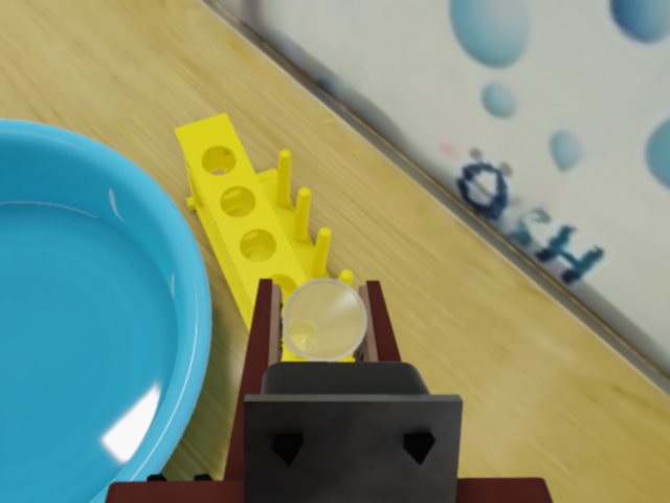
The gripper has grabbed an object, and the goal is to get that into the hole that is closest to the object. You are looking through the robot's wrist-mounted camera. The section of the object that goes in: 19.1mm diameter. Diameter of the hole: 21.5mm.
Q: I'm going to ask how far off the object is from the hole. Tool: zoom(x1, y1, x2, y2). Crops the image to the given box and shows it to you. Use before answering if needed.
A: zoom(260, 270, 380, 390)
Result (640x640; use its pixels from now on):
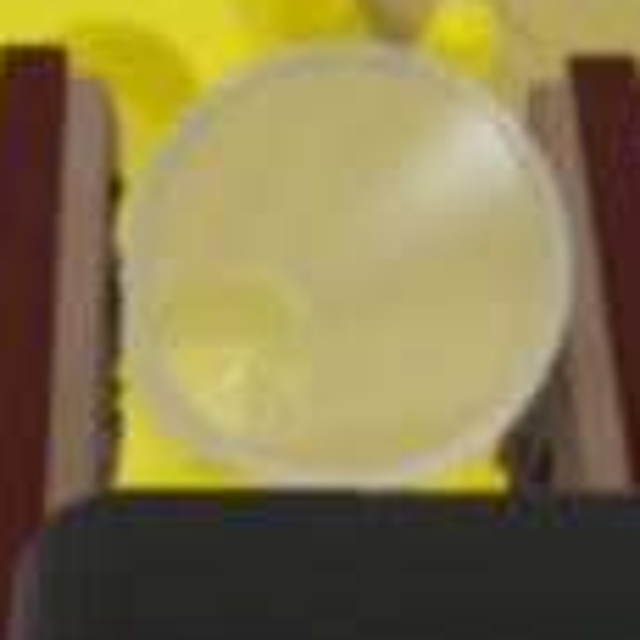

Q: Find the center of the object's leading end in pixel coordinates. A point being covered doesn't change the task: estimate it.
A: x=226, y=362

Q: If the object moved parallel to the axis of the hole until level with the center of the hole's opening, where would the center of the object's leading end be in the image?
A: x=223, y=376

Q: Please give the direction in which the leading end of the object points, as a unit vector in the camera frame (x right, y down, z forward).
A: [-0.08, 0.16, 0.98]

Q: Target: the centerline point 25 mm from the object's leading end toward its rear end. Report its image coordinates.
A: x=232, y=356

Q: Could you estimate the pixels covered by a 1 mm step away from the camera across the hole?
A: 9.3

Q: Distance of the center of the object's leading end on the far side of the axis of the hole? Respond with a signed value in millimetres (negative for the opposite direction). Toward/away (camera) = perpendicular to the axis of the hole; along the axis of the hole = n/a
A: -0.1

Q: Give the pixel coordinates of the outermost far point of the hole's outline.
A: x=247, y=278

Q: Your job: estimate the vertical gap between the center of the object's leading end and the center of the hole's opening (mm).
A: 5.3 mm

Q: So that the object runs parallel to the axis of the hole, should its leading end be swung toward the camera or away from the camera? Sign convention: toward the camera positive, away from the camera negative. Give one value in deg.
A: 15

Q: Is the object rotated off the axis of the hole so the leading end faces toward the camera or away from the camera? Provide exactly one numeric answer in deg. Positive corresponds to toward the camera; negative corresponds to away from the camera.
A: -15

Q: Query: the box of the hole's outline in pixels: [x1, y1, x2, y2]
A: [123, 276, 329, 478]

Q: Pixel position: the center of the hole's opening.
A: x=226, y=376

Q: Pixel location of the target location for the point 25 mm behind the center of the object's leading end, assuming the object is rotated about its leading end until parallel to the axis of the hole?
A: x=241, y=289
